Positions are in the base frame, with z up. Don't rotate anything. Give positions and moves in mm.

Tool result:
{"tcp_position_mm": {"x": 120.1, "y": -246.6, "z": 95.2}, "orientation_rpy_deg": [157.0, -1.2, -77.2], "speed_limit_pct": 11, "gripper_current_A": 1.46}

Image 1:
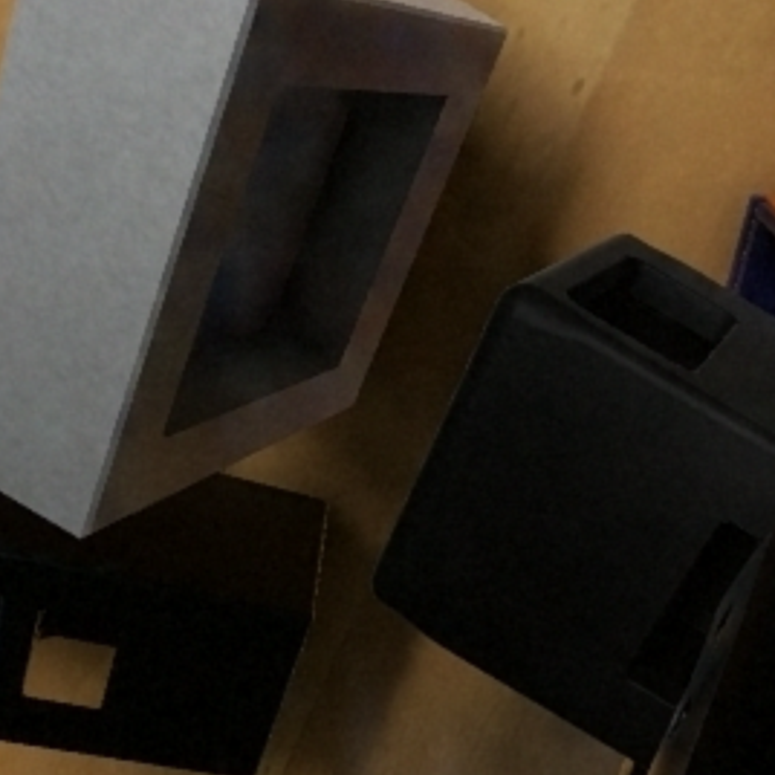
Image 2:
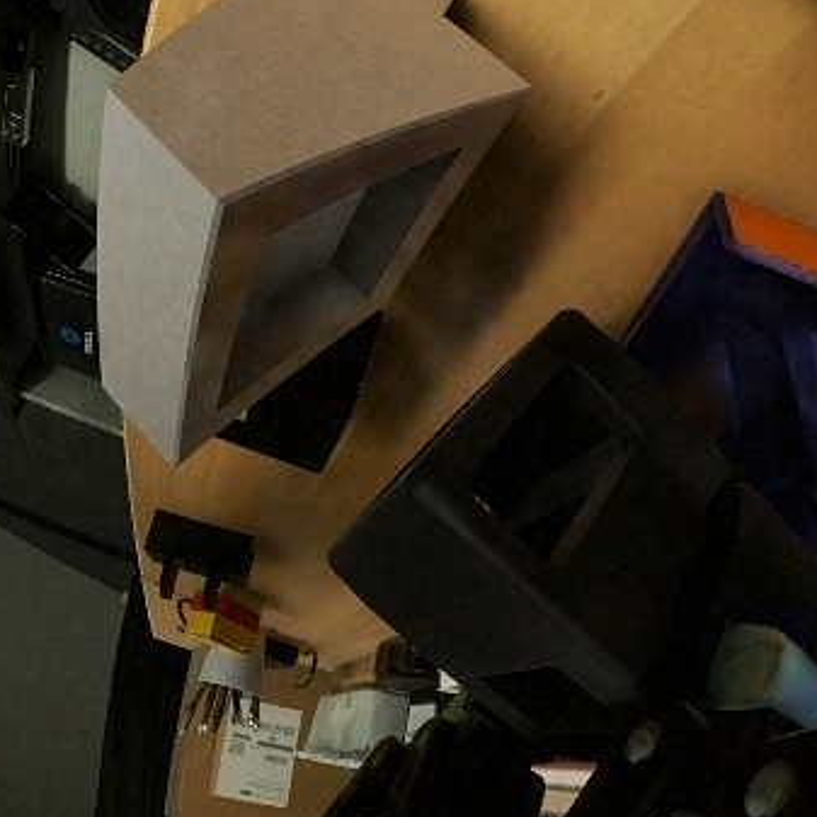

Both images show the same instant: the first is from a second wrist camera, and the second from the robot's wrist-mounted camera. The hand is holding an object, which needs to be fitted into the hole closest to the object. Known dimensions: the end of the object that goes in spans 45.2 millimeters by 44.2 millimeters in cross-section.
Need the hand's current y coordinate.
-246.6 mm
